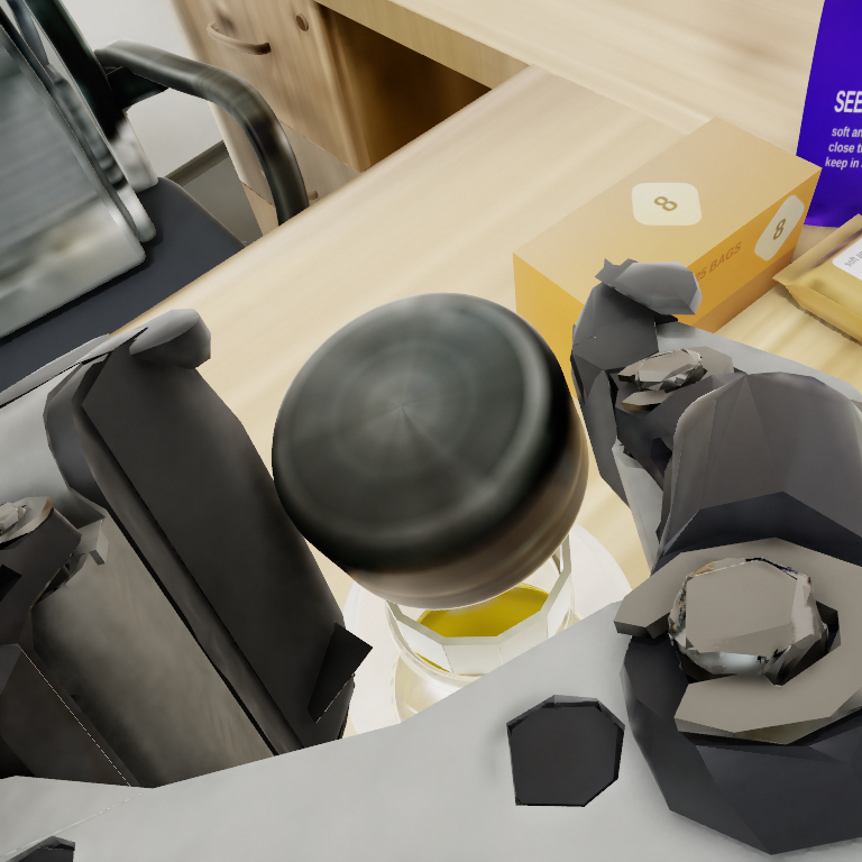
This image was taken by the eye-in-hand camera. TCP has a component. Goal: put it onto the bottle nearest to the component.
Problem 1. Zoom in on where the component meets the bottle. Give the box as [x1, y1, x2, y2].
[260, 230, 750, 720]
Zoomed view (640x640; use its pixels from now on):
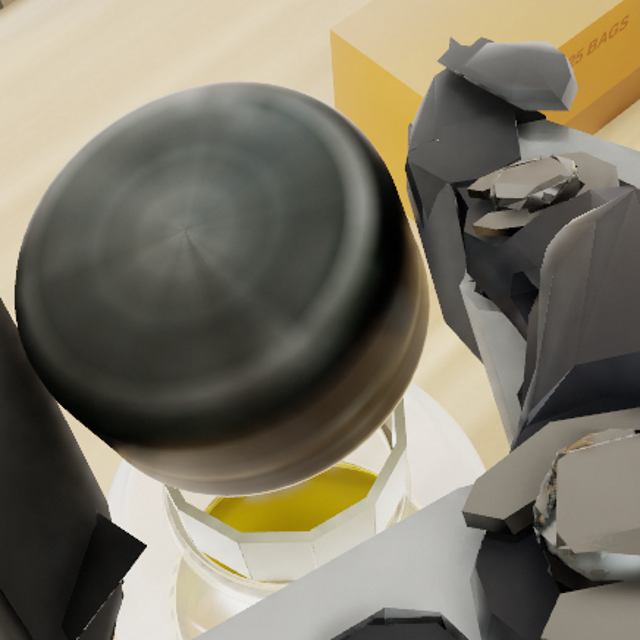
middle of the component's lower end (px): (247, 319)
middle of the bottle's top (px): (274, 416)
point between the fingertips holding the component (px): (222, 226)
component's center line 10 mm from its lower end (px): (218, 277)
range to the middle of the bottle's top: 13.5 cm
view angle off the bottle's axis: 26.0°
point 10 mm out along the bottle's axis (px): (266, 382)
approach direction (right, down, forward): [0.14, 0.56, 0.82]
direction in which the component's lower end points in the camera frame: [0.33, 0.49, 0.81]
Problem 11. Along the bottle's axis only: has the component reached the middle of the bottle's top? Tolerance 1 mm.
no
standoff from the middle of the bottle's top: 26 mm
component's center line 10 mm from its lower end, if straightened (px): (236, 270)
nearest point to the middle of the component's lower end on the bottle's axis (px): (252, 317)
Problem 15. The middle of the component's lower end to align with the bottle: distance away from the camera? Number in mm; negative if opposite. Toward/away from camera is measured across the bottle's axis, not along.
0
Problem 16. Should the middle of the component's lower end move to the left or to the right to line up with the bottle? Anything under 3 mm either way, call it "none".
none
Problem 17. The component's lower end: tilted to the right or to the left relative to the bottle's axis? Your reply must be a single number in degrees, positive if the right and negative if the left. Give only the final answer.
+11.7
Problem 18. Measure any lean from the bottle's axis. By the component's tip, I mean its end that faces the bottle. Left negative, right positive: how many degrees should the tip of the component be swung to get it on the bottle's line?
-11.7°
